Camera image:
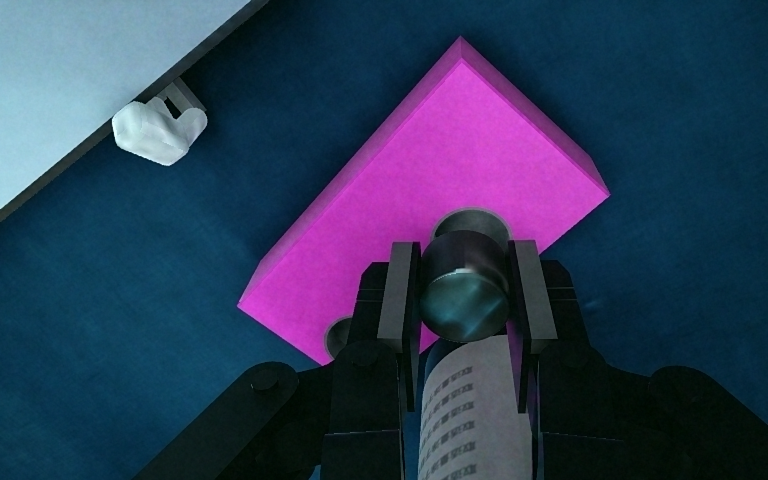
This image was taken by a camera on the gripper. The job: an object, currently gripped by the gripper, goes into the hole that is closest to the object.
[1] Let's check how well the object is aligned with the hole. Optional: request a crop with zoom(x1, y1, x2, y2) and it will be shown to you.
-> zoom(330, 70, 600, 340)
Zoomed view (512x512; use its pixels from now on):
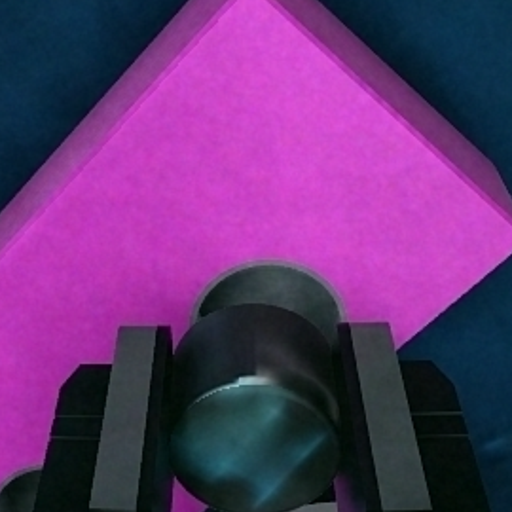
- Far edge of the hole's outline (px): (270, 391)
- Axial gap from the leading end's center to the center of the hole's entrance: 24.0 mm
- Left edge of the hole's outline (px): (195, 332)
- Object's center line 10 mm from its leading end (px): (253, 415)
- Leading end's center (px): (252, 370)
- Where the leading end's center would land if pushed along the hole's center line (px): (250, 290)
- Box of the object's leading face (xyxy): [171, 302, 334, 433]
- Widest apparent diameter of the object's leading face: 163 px
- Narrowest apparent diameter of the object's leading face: 130 px
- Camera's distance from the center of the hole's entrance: 18.5 cm

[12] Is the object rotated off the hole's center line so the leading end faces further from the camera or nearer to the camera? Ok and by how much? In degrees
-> 4.4 degrees nearer

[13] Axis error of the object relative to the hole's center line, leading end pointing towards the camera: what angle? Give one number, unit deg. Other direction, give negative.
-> 4.4

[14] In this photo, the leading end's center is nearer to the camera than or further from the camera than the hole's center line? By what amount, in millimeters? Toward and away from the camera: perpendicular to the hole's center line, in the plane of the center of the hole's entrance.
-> 7.3 mm nearer

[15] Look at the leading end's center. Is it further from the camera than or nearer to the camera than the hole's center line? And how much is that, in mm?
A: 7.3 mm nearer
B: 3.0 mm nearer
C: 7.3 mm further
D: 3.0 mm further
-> A
